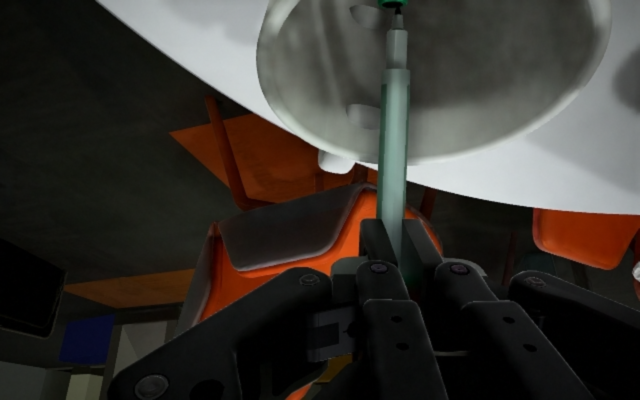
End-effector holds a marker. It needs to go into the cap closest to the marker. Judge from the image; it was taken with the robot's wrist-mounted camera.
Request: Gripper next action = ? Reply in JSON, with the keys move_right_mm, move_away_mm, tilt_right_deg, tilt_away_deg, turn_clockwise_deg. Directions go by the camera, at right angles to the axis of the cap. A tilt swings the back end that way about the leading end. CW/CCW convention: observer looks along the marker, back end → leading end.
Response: {"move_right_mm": -2.0, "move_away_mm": 0.2, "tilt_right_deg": 1, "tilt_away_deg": 0, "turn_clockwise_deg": 0}
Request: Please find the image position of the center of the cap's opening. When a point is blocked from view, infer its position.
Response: (392, 4)
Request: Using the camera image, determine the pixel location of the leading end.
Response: (398, 6)
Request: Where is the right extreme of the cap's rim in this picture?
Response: (403, 4)
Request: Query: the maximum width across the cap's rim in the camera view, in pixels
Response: 21 px
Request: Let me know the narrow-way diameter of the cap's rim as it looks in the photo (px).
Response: 6 px
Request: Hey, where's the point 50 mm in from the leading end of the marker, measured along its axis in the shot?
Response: (392, 154)
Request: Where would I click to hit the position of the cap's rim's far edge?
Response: (392, 7)
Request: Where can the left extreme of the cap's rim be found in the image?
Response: (381, 5)
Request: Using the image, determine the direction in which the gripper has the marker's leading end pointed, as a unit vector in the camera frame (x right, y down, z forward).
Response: [0.02, -0.99, -0.10]
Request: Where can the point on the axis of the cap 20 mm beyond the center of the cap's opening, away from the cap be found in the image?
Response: (390, 64)
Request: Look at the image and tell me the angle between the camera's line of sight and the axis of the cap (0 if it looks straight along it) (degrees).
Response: 73.4 degrees
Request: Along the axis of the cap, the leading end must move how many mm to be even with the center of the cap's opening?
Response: 1 mm
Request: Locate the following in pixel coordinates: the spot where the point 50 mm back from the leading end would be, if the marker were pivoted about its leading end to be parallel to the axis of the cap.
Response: (394, 154)
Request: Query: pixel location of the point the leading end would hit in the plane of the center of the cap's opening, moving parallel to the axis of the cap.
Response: (398, 4)
